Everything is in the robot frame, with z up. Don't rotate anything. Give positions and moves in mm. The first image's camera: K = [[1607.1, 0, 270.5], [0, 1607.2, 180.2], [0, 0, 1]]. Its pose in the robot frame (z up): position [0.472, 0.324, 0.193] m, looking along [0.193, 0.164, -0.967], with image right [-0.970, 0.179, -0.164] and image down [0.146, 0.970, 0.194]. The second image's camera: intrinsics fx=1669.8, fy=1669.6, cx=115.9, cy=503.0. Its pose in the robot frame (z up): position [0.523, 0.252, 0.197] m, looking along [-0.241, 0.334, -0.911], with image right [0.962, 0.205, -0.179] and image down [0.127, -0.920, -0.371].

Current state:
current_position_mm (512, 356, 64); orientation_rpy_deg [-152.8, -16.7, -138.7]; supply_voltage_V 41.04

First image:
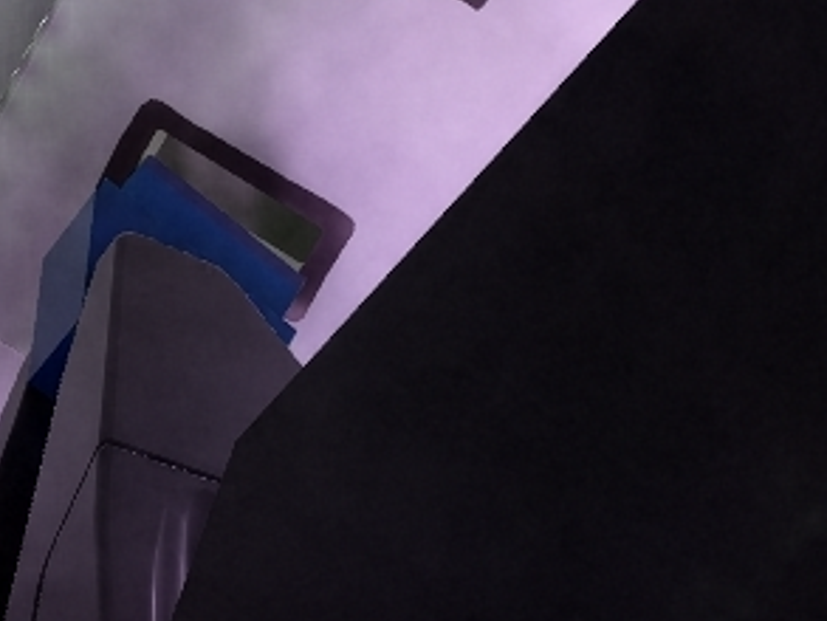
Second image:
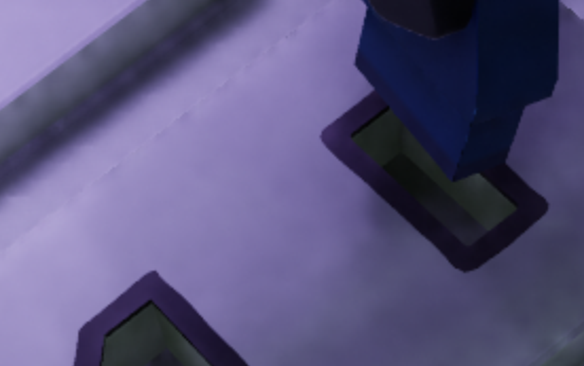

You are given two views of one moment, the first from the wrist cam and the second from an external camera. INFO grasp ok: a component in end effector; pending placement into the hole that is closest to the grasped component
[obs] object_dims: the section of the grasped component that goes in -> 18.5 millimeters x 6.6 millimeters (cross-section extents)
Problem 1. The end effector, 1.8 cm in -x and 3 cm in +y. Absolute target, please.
(494, 386, 64)
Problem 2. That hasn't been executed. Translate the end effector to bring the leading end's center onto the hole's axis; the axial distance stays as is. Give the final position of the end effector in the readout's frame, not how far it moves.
(512, 355, 64)
